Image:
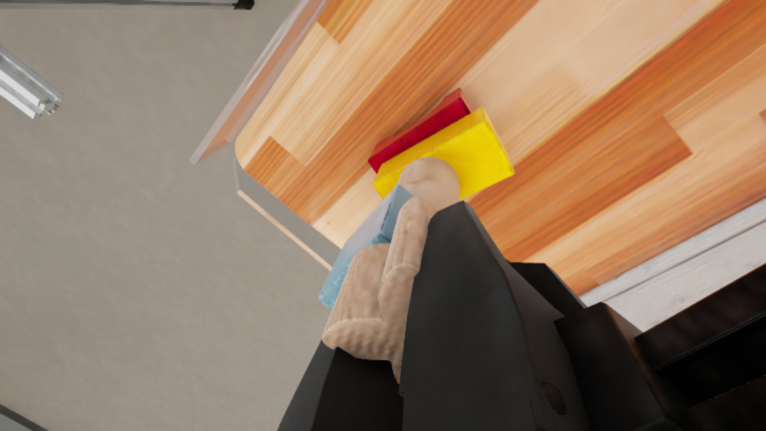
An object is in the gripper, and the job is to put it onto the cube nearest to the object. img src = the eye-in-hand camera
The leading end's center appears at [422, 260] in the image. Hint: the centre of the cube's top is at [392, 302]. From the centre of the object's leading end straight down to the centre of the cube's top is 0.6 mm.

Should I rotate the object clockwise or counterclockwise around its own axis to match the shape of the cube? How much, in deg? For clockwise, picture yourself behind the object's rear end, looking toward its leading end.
clockwise, 2°

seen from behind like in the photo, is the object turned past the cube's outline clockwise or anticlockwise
anticlockwise

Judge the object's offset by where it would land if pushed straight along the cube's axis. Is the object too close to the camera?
Yes.

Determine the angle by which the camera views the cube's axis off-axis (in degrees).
43°

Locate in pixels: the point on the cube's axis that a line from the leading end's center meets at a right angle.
[392, 304]

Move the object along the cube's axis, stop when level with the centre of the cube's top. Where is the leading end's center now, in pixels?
[423, 258]
